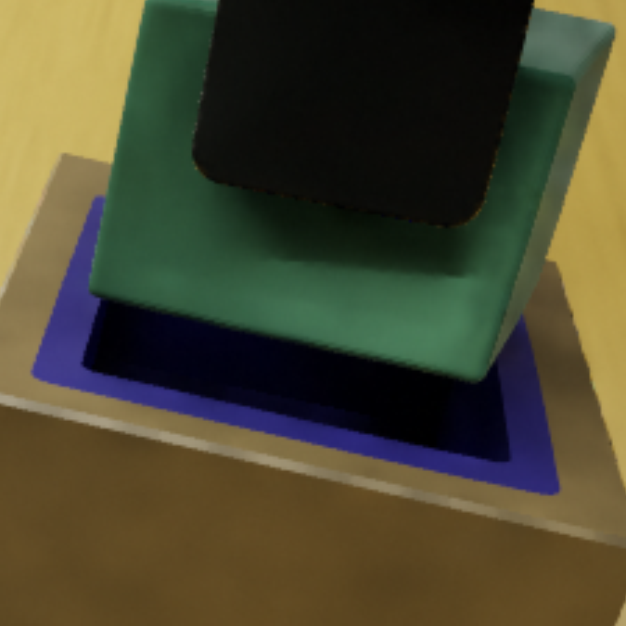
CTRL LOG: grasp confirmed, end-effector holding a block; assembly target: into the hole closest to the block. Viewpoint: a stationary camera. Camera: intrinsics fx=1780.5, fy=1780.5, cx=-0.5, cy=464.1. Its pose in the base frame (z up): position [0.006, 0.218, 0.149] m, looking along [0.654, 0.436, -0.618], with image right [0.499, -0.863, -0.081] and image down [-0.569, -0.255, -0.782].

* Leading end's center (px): (323, 294)
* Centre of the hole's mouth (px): (300, 325)
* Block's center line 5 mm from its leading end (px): (336, 240)
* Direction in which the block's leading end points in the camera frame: [-0.14, 0.90, 0.42]
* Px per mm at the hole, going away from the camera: 4.3
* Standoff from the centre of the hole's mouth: 0.003 m
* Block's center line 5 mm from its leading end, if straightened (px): (338, 242)
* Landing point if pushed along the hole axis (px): (315, 323)
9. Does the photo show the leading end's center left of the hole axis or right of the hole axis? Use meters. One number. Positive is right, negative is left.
0.001
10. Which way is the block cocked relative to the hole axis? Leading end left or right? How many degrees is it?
Right, 3°
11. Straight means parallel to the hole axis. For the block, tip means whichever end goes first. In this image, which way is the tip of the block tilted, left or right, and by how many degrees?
Right, 3 degrees
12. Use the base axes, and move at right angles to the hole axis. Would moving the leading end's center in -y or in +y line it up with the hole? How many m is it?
+y, 0.001 m
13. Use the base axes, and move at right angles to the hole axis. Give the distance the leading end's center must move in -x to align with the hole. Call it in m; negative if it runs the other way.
0.001
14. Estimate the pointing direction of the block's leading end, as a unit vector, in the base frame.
[-0.30, 0.08, -0.95]
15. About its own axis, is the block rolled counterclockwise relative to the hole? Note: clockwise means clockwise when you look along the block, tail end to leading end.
No
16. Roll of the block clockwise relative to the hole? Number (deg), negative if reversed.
14
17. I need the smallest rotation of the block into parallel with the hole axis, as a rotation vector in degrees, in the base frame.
[3, -3, -1]
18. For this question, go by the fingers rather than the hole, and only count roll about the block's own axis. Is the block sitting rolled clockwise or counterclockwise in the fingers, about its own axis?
Clockwise
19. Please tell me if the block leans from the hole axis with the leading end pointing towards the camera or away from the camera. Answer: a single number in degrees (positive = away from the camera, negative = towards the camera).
-4
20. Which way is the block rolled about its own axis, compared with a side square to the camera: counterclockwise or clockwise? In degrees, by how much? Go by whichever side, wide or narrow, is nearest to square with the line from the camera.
Clockwise, 9°
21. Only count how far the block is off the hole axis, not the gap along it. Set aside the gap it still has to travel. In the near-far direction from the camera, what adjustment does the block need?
Move it nearer the camera.
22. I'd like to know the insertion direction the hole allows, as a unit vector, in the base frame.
[-0.25, 0.14, -0.96]
